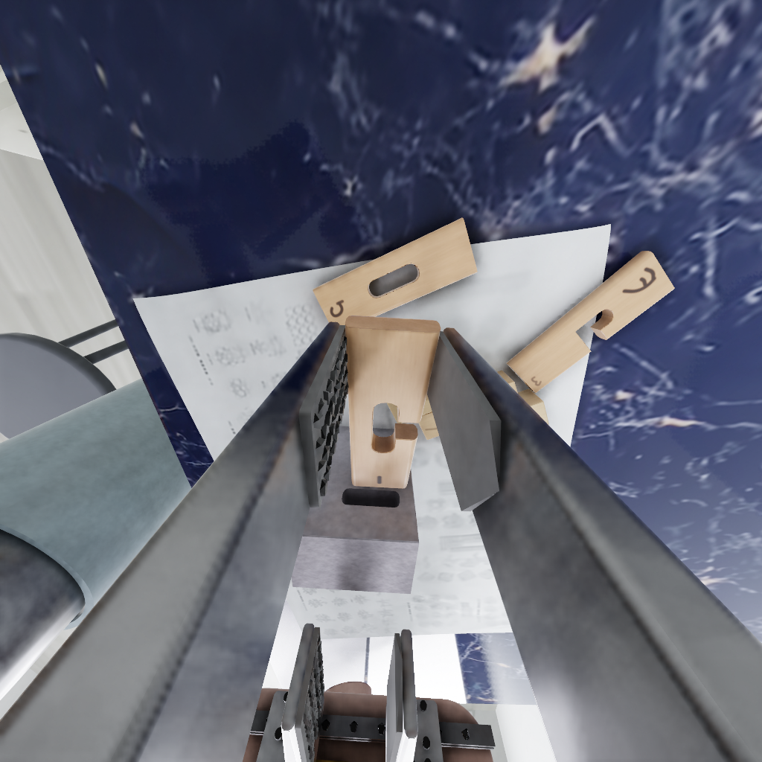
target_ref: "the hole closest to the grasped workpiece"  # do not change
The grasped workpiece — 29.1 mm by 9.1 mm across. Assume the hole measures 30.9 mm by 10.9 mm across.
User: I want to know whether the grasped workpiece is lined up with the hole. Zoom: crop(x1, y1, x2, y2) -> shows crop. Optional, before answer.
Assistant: crop(270, 260, 570, 560)
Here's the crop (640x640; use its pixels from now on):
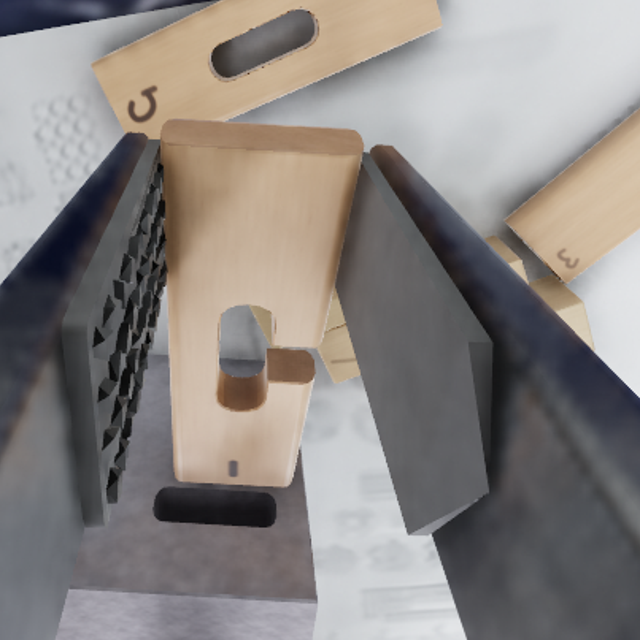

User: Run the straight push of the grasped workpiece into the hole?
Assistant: No. Swing the grasped workpiece's tail end 15.3° away from the camera, pivoting on its leading end. Move the grasped workpiece 4 mm left and 2 mm towards the camera. Then push it straight in.

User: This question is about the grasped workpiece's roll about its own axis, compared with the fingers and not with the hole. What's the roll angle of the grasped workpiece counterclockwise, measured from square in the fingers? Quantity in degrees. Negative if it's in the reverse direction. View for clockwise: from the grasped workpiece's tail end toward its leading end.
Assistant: -1.0
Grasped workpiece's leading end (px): [233, 468]
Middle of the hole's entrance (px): [215, 506]
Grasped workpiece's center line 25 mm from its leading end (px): [238, 407]
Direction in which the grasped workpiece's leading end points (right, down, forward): [-0.05, 0.77, 0.63]
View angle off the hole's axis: 41.8°
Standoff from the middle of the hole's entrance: 11 mm
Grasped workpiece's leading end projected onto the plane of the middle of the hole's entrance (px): [231, 501]
